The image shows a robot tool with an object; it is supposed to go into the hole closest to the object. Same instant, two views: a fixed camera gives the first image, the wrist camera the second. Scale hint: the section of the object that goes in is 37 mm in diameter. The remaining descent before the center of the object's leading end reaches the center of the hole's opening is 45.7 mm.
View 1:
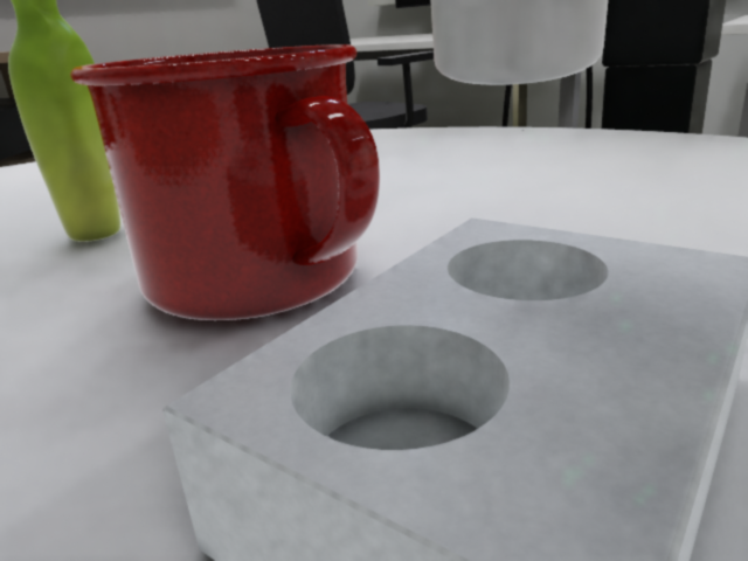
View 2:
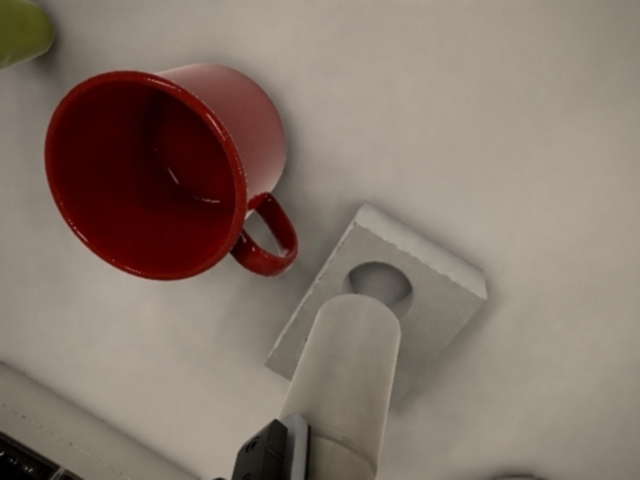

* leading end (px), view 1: (515, 64)
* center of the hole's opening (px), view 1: (525, 266)
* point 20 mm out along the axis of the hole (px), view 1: (528, 186)
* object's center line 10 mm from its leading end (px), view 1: (516, 17)
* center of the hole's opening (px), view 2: (376, 293)
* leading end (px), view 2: (358, 324)
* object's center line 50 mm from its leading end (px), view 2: (332, 419)
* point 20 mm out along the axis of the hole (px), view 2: (371, 313)
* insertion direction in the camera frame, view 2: [0.23, -0.40, 0.89]
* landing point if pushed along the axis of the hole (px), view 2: (372, 275)
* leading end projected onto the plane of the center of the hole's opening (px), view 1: (510, 251)
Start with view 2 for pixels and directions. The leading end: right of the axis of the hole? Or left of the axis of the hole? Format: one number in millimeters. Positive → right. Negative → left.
-5
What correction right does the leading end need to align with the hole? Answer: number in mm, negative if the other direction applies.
+5
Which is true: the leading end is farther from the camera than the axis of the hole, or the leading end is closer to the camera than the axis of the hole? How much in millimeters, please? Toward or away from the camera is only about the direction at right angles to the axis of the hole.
closer, 10 mm
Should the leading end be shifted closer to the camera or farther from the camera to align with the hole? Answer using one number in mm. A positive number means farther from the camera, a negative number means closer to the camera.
+10
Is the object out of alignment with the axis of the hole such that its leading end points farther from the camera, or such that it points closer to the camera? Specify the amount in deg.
closer, 10°
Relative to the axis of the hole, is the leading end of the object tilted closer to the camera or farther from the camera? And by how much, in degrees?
closer, 10°
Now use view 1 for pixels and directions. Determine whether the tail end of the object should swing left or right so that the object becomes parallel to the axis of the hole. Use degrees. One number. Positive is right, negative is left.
+1
